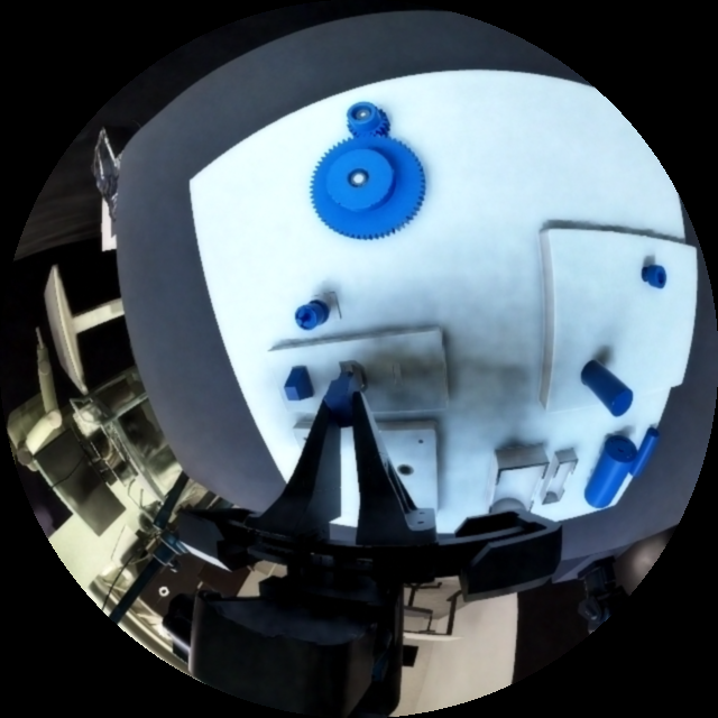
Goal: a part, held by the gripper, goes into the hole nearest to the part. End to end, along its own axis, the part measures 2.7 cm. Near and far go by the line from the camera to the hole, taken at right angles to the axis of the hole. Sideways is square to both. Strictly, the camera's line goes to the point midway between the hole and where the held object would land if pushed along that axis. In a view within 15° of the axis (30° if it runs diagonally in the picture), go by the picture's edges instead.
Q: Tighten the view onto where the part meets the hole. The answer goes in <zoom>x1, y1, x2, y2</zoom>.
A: <zoom>290, 330, 410, 450</zoom>
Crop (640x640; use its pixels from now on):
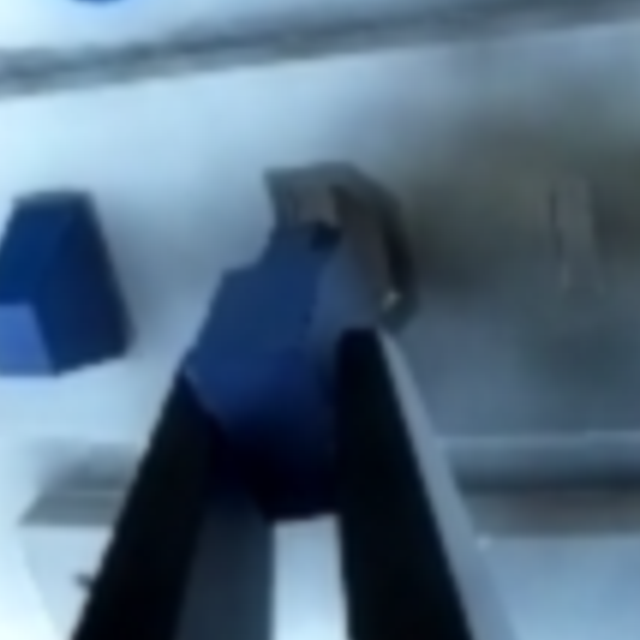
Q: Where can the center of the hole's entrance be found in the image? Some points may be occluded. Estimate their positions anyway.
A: [346, 257]
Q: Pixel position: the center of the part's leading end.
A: [329, 283]
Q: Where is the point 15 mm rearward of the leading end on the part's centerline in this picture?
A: [305, 365]
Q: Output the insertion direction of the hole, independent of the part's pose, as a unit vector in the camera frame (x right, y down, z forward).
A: [0.28, -0.38, 0.88]
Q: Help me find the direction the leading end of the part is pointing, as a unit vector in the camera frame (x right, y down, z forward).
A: [0.14, -0.48, 0.86]
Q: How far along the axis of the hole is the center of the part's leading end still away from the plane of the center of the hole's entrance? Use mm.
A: 6.7 mm
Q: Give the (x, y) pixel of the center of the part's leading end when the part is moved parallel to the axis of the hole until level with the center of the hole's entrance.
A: [347, 255]
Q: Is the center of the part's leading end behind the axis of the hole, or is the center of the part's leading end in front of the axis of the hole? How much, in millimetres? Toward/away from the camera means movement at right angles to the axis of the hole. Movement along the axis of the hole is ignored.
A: 0.3 mm in front
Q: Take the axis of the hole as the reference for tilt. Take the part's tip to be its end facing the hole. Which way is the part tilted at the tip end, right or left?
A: Left
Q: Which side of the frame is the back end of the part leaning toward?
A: Right
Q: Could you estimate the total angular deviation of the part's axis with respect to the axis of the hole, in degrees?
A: 10.0
